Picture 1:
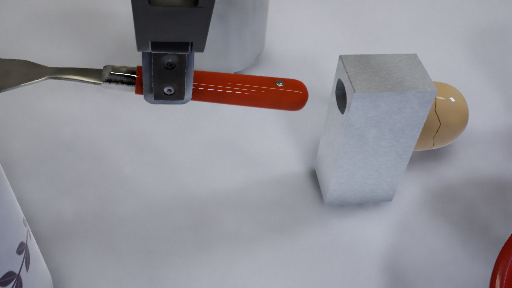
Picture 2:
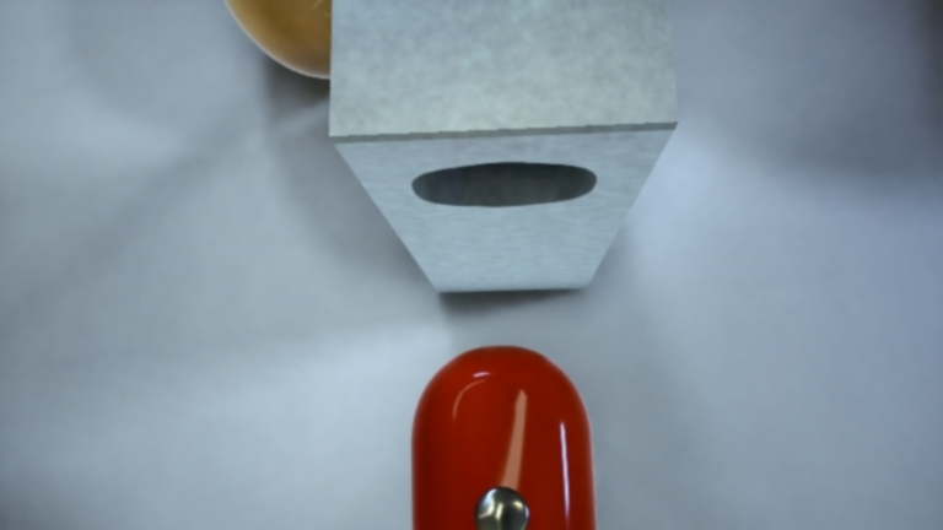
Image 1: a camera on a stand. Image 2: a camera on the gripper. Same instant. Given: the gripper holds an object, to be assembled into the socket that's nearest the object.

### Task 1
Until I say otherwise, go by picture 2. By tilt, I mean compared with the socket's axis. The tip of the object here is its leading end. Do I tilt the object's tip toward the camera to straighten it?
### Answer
Yes.
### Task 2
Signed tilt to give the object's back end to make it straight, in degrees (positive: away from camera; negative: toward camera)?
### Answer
+9.0°
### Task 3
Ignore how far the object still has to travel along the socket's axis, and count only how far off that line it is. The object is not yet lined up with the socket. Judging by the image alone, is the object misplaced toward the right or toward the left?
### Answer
Toward the left
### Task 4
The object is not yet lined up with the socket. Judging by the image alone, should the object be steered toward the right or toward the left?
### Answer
Toward the right
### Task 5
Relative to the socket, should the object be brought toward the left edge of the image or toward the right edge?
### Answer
It should be brought toward the right edge.
